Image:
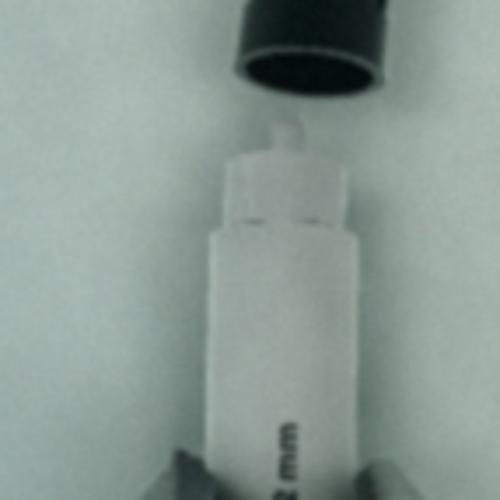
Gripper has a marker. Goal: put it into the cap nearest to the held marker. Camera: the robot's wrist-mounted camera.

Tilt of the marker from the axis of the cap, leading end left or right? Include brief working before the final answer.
Leading end at [289, 119]
30 mm back along its center line: [284, 397]
If it were straight, that would be at [263, 396]
The difference has a component of 21.2 px right
At about 9.58 px/mm, that's 21.2 / 9.58 = 2.2 mm
Its rear end leans asin(2.2 / 30) = 4° that way, so its leading end points left
Answer: Left

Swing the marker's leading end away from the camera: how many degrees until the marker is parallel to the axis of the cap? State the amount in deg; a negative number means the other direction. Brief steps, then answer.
If it were straight, the marker would be seen about 73° from end-on
It's seen about 73° from end-on
Its rear end leans 73 - 73 = 0°
Answer: 0

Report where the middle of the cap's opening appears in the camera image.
[309, 74]

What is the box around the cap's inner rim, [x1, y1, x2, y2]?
[245, 51, 374, 95]

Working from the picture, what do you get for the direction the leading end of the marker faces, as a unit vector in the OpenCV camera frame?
[0.02, -0.99, 0.16]

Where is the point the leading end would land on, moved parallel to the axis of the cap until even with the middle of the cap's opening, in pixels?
[293, 73]

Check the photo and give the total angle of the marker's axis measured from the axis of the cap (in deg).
4°
